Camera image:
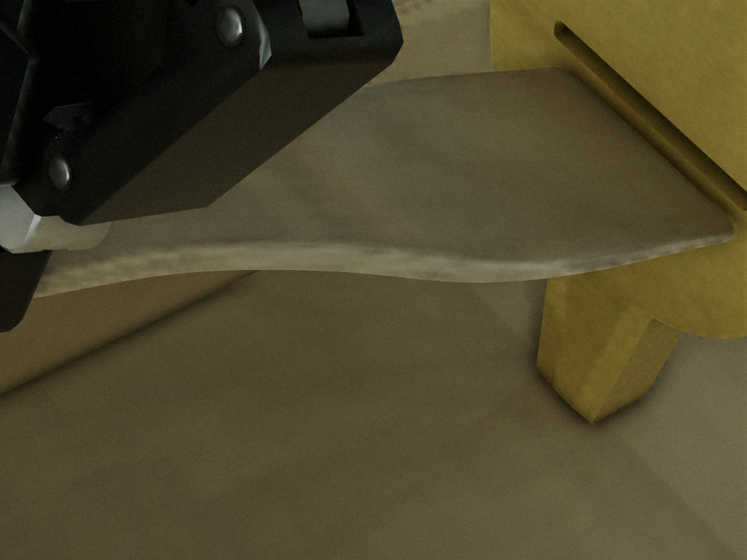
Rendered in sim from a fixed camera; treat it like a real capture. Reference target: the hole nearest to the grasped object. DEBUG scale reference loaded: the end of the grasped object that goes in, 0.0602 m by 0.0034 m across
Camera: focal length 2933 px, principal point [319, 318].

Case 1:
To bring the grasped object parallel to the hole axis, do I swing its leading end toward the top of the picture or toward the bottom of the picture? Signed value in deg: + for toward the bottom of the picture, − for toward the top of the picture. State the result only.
-12
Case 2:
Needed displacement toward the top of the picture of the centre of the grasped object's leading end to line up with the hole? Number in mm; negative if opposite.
7.0
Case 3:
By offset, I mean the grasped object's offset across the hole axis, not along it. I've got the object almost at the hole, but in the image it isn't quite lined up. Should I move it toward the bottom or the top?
top
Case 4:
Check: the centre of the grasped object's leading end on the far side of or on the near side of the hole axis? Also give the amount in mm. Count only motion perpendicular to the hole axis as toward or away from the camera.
3.1 mm to the far side
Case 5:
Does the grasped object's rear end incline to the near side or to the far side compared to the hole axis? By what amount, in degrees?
11 degrees to the near side
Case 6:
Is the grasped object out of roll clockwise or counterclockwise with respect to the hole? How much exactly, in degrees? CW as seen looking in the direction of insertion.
3 degrees counterclockwise
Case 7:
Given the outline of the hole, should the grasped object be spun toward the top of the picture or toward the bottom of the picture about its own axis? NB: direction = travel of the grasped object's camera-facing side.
Down
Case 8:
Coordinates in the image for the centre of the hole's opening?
[649, 113]
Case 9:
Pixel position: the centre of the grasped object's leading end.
[650, 150]
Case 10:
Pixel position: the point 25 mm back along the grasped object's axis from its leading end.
[567, 163]
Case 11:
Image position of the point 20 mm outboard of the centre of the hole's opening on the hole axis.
[579, 147]
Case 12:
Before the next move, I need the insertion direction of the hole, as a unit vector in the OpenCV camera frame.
[0.78, -0.38, 0.49]
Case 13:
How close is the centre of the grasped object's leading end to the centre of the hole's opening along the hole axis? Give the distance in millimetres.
1.6 mm
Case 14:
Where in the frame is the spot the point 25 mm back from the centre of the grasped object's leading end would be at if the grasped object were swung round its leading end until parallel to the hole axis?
[562, 193]
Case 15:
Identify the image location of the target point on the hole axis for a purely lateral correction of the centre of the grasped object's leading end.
[644, 116]
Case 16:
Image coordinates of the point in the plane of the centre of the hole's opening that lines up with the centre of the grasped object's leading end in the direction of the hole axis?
[656, 147]
